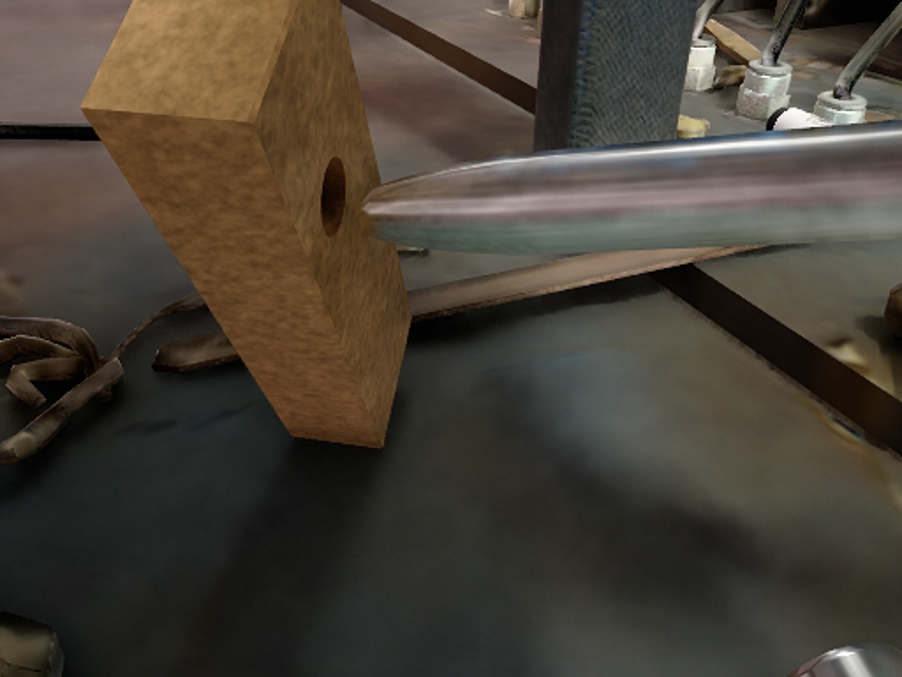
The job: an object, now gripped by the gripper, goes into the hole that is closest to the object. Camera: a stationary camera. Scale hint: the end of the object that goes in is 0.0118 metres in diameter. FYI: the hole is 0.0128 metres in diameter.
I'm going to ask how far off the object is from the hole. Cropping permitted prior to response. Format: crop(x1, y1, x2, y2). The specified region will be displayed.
crop(270, 0, 620, 350)
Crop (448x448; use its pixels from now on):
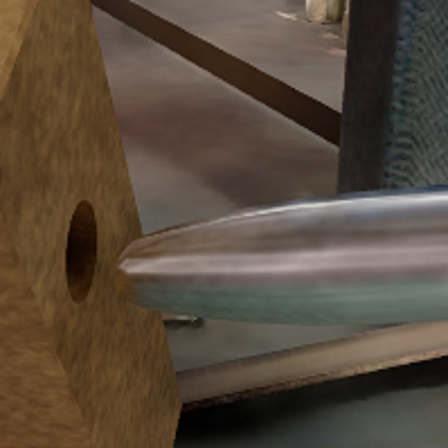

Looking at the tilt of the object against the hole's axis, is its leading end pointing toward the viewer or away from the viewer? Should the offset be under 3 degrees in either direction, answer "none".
Away

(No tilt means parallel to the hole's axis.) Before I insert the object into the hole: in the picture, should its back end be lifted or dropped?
Dropped

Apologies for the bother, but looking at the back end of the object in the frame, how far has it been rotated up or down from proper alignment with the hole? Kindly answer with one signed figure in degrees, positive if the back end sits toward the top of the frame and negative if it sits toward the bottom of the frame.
+8°

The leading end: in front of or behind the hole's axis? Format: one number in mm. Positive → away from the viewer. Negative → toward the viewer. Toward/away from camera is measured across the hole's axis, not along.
-3.3

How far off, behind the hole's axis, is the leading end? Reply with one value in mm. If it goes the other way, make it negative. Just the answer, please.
-3.3
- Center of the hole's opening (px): (82, 252)
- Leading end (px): (122, 274)
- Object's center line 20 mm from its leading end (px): (279, 265)
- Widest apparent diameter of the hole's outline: 104 px
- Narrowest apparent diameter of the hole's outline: 31 px
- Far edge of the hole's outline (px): (96, 253)
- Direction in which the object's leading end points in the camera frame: [-0.93, 0.00, 0.37]
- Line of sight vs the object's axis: 63 degrees
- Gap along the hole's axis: 6.2 mm
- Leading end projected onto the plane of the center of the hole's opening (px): (72, 269)
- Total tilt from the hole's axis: 15 degrees
